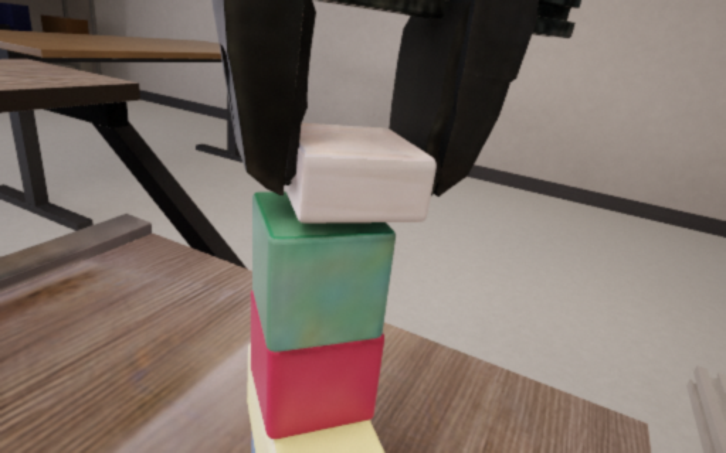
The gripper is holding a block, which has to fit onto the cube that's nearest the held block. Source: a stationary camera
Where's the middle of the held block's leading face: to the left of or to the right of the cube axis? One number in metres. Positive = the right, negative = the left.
0.006
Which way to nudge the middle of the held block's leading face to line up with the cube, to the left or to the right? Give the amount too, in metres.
0.006 m left
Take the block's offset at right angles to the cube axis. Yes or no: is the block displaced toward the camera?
No
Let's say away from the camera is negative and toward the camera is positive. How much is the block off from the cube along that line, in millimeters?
-1 mm
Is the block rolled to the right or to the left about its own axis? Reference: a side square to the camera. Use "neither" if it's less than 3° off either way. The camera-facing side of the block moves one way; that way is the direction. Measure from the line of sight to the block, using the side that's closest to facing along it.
Right
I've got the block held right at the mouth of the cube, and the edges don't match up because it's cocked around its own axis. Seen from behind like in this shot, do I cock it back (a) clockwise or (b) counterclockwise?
b
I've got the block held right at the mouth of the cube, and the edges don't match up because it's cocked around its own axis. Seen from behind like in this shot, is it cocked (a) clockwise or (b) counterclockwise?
a
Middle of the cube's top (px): x=320, y=210
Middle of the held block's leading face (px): x=347, y=199
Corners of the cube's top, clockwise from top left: x=250, y=190, x=357, y=189, x=400, y=233, x=269, y=239
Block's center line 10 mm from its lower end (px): x=351, y=160
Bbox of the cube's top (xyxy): [250, 189, 400, 239]
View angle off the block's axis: 70°
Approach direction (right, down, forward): [-0.11, 0.91, 0.39]
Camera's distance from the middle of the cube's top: 11.1 cm
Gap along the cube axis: 0.003 m
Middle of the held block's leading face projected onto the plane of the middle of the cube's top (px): x=346, y=210
